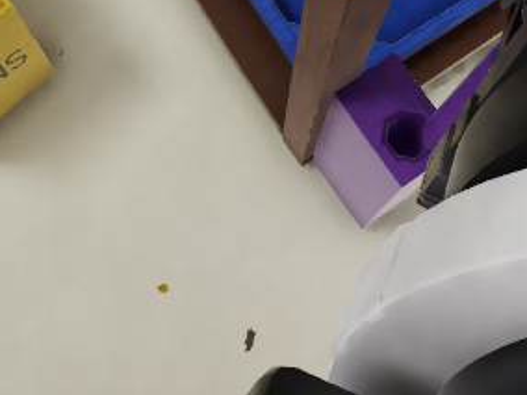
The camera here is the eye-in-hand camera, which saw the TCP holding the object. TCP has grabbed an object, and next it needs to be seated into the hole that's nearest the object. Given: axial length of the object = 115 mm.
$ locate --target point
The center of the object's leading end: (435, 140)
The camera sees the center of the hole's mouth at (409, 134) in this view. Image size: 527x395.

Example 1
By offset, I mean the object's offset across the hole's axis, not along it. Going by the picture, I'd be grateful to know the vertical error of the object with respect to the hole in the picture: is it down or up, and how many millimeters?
Down, 1.3 mm

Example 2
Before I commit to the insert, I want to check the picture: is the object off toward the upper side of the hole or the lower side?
It's off toward the lower side in the picture.

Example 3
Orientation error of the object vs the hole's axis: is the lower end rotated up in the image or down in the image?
Down

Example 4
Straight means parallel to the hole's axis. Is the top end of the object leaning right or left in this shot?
Right.

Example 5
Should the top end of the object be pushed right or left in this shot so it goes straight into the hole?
Left.

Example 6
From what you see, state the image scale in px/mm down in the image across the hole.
3.8

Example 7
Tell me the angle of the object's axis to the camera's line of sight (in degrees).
35

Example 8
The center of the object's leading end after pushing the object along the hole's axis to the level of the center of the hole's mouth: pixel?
(433, 142)

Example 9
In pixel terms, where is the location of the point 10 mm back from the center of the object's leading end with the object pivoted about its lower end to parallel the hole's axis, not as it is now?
(443, 131)

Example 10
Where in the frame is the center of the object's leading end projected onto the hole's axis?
(411, 132)
